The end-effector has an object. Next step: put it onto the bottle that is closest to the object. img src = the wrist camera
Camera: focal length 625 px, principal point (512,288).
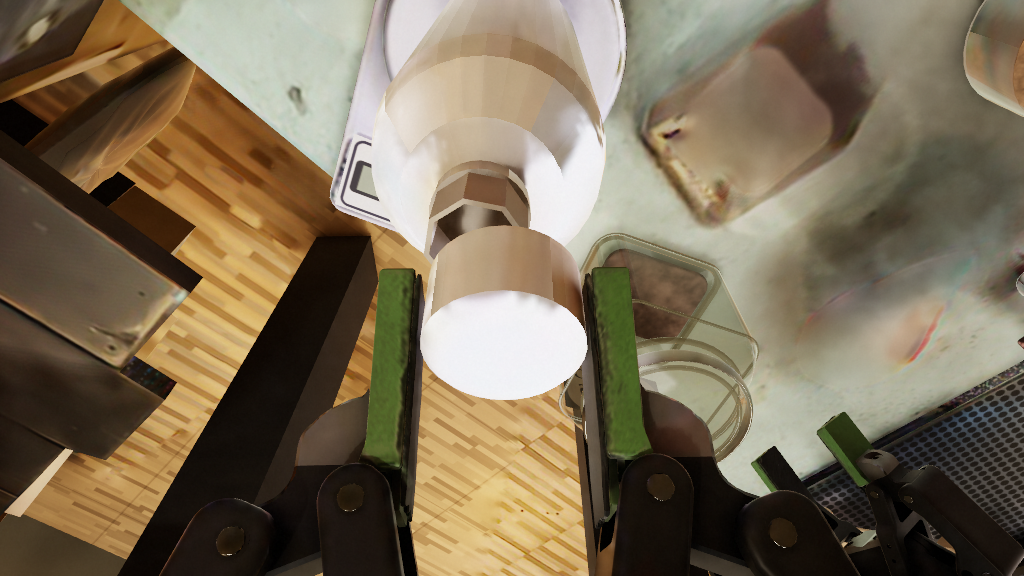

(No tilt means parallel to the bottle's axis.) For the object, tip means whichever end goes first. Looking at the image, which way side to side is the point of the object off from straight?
Left
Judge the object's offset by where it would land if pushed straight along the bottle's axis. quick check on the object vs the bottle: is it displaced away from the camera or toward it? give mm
toward the camera, 6 mm
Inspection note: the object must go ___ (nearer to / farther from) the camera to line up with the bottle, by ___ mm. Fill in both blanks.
Farther from, 6 mm
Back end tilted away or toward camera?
away
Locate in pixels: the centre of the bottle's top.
(475,247)
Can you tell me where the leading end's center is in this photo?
(504,283)
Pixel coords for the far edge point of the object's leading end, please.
(498,333)
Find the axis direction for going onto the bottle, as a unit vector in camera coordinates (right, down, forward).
[0.02, -0.55, 0.84]
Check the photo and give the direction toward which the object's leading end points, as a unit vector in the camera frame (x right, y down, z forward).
[0.00, -0.71, 0.71]
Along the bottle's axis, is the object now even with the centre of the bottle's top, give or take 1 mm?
No
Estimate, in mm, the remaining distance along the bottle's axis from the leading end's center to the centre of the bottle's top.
26 mm
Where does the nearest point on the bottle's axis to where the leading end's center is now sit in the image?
(468,303)
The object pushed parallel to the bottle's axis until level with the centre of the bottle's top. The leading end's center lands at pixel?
(507,228)
